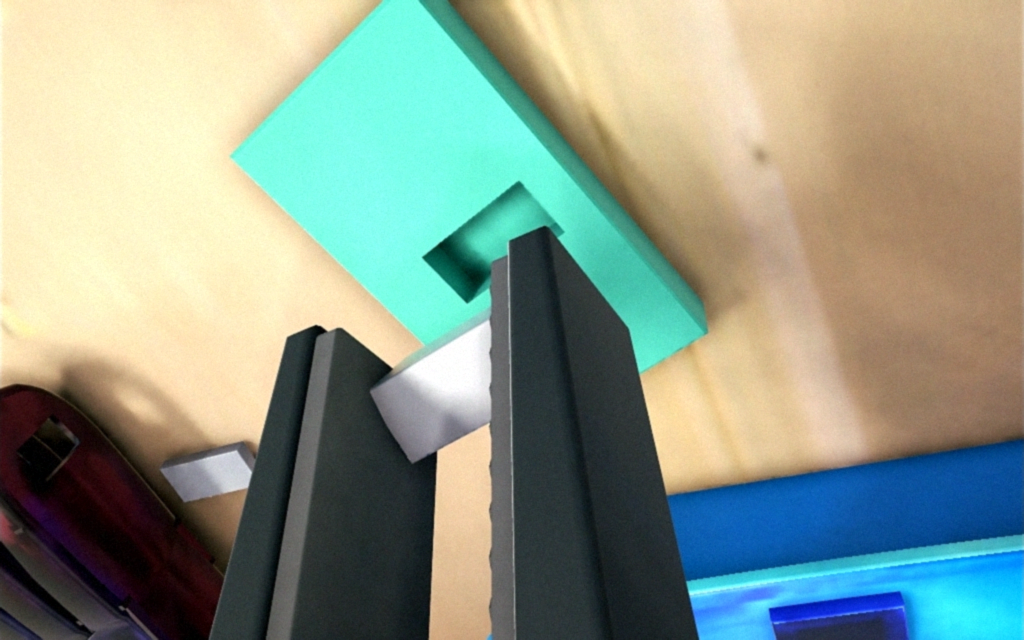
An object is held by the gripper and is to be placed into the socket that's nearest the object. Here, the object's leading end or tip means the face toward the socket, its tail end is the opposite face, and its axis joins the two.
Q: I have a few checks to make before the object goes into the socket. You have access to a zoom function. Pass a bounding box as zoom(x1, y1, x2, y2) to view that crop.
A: zoom(320, 120, 700, 500)
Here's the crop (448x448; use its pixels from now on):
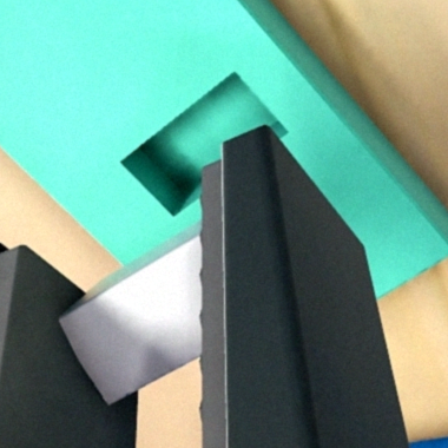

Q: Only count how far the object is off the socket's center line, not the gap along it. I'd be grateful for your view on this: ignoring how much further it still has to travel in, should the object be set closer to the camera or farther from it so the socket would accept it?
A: farther

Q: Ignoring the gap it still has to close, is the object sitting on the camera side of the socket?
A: Yes

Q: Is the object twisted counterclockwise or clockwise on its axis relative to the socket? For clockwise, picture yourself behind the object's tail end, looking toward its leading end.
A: clockwise

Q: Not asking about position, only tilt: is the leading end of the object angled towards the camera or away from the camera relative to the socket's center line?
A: away

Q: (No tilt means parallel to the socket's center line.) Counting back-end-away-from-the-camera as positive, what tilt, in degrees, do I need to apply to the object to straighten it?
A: 9.8 degrees

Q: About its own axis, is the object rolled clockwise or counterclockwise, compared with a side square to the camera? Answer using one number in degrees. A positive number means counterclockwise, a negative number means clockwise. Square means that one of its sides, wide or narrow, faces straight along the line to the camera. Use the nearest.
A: -15.1

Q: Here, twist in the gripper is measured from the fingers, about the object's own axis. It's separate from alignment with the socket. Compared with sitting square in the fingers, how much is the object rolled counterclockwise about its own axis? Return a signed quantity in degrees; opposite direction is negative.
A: 8.8

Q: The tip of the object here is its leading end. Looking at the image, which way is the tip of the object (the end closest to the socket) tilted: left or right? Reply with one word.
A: right

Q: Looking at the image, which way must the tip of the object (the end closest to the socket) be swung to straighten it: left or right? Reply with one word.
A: left
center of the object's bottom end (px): (197, 277)
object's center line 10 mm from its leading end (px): (164, 313)
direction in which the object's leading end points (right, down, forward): [0.29, -0.30, 0.91]

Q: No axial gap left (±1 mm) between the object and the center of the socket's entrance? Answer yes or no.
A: no
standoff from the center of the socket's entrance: 31 mm
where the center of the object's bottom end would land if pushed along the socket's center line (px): (231, 146)
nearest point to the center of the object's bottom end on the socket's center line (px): (161, 278)
